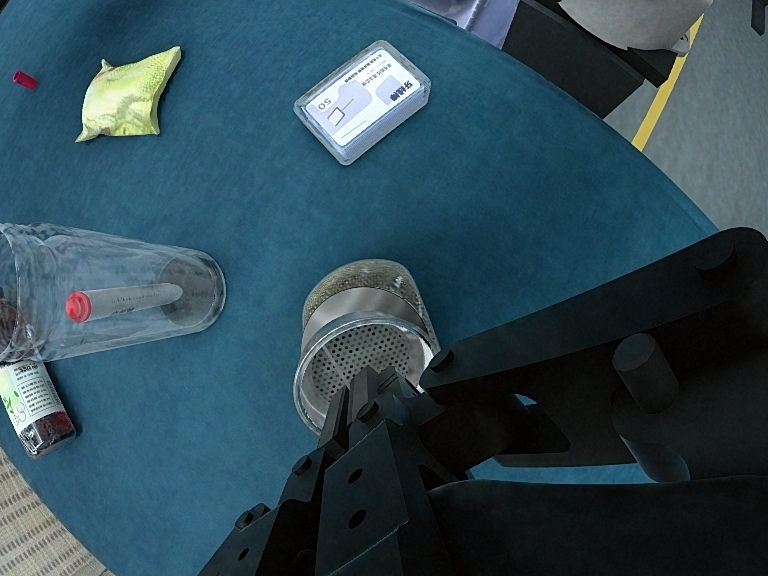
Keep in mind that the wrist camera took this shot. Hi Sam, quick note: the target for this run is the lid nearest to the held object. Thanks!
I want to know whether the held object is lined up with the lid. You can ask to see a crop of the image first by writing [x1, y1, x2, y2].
[240, 230, 500, 490]
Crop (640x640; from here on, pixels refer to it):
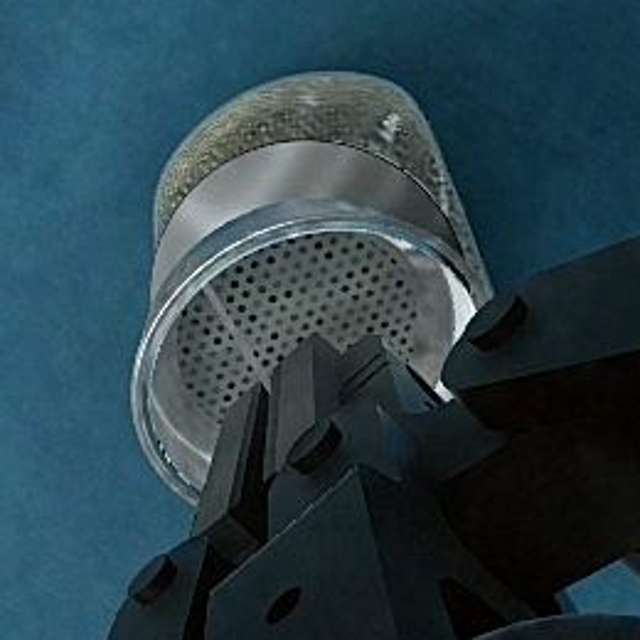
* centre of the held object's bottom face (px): [299, 338]
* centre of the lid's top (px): [306, 302]
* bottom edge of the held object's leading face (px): [290, 458]
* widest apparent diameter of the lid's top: 324 px
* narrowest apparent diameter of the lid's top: 315 px
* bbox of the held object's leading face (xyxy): [149, 199, 441, 459]
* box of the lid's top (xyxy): [148, 139, 469, 457]
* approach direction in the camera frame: [0.06, 0.00, 1.00]
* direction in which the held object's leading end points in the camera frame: [-0.28, -0.31, 0.91]

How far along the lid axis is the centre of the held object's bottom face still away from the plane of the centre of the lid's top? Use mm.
Can't tell exactly when looking along the axis: about 32 to 51 mm. A side view would help.
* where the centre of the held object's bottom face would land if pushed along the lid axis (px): [327, 290]
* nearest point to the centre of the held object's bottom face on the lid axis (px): [272, 353]

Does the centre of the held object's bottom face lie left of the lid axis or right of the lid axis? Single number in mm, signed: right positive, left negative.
4.1

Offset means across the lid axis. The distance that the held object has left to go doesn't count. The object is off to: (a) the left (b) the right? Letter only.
b

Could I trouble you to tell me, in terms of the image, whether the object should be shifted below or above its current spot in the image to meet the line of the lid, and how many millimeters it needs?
Below, 2.3 mm

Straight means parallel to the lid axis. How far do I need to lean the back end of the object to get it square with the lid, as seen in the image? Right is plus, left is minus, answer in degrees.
-19°

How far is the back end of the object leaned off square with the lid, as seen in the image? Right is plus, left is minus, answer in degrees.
19°

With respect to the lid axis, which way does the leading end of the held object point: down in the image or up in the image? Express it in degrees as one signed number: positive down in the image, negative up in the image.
-18
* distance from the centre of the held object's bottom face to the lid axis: 4.7 mm
